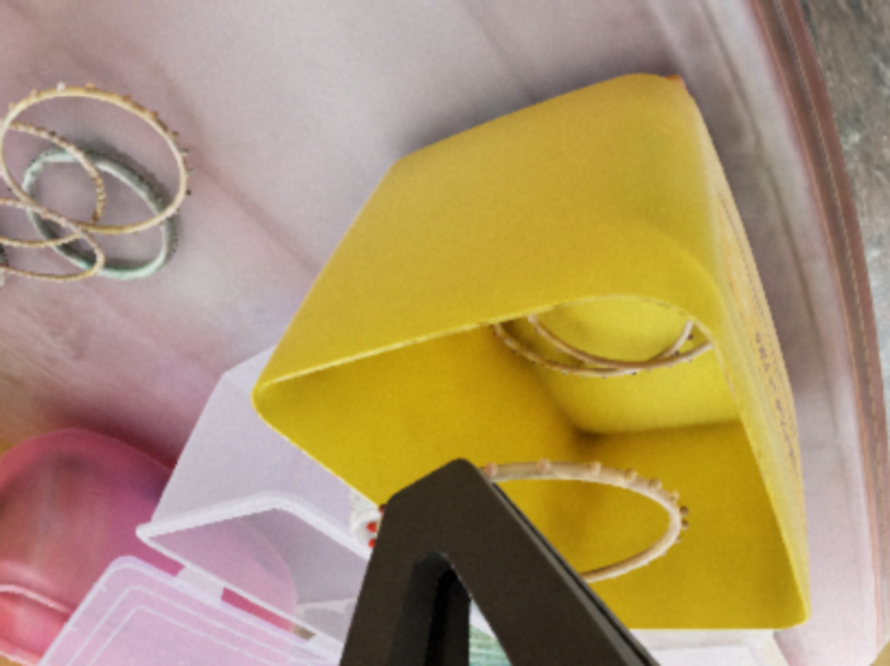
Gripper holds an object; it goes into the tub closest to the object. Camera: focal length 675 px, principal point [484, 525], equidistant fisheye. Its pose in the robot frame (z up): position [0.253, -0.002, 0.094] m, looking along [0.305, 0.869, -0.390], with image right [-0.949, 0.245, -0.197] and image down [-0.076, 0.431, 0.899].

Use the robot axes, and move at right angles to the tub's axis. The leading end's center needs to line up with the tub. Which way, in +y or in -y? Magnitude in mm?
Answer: 16.4 mm +y
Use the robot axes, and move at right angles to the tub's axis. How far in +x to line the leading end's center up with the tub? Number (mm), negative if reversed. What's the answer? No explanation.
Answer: -7.1
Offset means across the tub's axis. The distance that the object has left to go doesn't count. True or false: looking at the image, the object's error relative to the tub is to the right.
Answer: False
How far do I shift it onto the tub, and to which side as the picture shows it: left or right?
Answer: 10.5 mm to the right
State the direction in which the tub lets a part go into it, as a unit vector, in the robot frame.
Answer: [0.00, 0.00, -1.00]
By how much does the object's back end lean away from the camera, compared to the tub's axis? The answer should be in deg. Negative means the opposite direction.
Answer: 1
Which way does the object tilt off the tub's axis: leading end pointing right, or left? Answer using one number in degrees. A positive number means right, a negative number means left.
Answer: -13
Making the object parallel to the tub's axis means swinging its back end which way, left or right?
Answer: left
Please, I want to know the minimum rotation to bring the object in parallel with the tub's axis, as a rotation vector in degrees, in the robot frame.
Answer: [3, 13, 0]
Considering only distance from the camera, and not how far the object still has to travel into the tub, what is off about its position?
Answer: It is too close to the camera
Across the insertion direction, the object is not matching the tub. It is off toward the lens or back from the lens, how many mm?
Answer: Toward the lens, 14.4 mm.
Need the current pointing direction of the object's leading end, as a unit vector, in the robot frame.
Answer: [0.22, -0.06, -0.97]
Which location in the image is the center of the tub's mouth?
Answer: [583, 534]
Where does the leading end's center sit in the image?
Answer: [528, 532]
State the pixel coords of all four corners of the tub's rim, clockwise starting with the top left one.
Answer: [231, 394], [689, 279], [810, 627], [542, 625]
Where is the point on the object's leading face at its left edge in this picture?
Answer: [370, 538]
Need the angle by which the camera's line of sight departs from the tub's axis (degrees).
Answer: 66
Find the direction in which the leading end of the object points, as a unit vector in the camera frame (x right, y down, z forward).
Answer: [-0.03, -0.92, 0.39]
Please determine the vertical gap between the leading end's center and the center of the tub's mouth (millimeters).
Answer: 7.9
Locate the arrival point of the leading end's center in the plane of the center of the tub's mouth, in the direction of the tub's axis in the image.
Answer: [535, 494]
